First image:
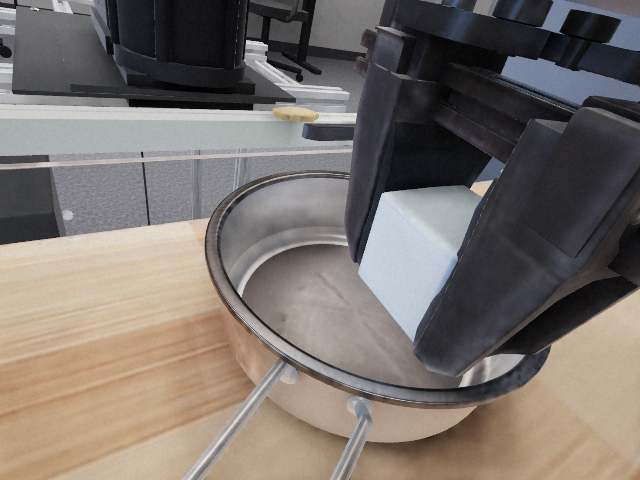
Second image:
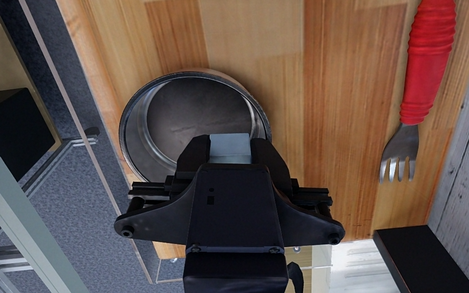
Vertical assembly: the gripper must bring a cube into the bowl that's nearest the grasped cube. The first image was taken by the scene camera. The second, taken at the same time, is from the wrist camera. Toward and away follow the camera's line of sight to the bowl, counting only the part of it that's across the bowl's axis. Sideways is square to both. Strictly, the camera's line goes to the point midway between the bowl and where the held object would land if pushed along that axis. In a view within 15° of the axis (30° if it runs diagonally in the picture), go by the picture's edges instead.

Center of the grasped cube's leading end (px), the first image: (423, 294)
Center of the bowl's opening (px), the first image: (379, 246)
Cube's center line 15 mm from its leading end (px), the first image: (445, 245)
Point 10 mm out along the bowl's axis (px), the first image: (390, 217)
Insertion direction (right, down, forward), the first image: [-0.21, 0.80, 0.56]
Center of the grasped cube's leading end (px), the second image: (230, 149)
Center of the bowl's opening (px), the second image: (196, 146)
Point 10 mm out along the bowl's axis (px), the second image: (194, 155)
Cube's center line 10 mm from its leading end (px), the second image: (230, 159)
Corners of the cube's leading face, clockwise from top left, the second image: (209, 133), (248, 132), (249, 164), (213, 166)
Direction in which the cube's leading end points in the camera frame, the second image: [0.00, -0.56, 0.83]
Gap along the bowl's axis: 2.1 mm
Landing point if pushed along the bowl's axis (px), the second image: (230, 147)
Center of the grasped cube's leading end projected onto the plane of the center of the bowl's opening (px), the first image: (420, 301)
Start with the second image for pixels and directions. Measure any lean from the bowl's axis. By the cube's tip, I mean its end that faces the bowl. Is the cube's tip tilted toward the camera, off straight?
Yes.
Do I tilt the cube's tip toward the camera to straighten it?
No.
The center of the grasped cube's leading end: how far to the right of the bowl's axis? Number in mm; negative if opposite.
21.5
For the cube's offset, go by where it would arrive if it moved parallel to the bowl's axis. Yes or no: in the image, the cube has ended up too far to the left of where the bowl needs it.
No
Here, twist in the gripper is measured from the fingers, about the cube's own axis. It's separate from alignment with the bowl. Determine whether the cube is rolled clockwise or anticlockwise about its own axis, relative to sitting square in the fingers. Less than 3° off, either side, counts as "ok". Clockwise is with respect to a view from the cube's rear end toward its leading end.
Anticlockwise
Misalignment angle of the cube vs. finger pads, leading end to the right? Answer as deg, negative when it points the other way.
0
